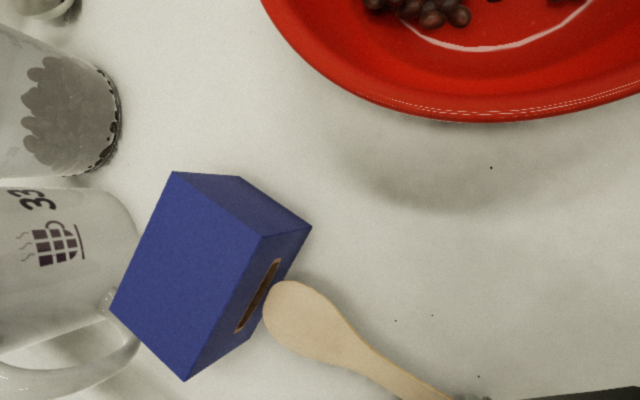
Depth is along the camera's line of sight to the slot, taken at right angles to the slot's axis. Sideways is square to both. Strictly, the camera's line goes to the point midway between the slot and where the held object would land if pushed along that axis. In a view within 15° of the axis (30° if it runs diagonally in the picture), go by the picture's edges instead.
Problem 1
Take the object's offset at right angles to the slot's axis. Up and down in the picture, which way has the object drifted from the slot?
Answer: Up
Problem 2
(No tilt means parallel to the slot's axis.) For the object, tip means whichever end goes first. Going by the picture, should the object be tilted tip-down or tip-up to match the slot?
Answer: tip-up
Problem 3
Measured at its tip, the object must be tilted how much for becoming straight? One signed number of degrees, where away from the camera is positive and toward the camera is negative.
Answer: -3°
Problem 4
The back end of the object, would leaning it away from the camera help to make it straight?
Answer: Yes
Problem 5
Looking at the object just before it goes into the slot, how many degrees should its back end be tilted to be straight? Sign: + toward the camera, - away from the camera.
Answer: -3°
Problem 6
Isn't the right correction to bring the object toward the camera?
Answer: Yes
